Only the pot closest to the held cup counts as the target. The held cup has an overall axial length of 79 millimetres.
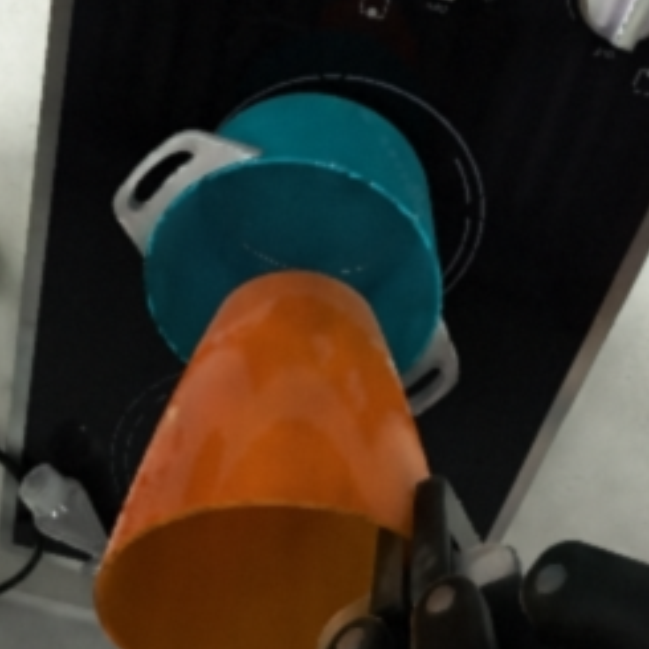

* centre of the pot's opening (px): (290, 292)
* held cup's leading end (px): (296, 330)
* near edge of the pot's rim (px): (317, 165)
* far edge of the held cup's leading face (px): (283, 385)
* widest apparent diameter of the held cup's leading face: 162 px
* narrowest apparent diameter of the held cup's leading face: 117 px
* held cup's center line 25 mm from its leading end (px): (291, 399)
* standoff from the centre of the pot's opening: 42.0 mm
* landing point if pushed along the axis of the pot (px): (312, 253)
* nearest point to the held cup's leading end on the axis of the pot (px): (272, 374)
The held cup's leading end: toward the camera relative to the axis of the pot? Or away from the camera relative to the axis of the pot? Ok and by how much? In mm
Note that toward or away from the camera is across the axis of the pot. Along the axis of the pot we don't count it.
19.2 mm toward
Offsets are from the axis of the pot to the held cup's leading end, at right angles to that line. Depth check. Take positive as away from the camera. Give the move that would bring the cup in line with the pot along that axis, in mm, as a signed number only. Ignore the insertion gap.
+19.2
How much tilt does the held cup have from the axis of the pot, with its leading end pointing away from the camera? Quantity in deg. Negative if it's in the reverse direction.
-6
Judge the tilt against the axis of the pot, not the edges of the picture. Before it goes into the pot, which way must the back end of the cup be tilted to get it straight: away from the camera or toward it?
The back end must be tilted 6° toward the camera.
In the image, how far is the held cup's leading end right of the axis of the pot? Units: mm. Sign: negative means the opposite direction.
+4.8
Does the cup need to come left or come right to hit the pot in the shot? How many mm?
Left, 4.8 mm
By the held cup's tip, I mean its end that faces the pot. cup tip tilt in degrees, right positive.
-6
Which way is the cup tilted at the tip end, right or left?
Left
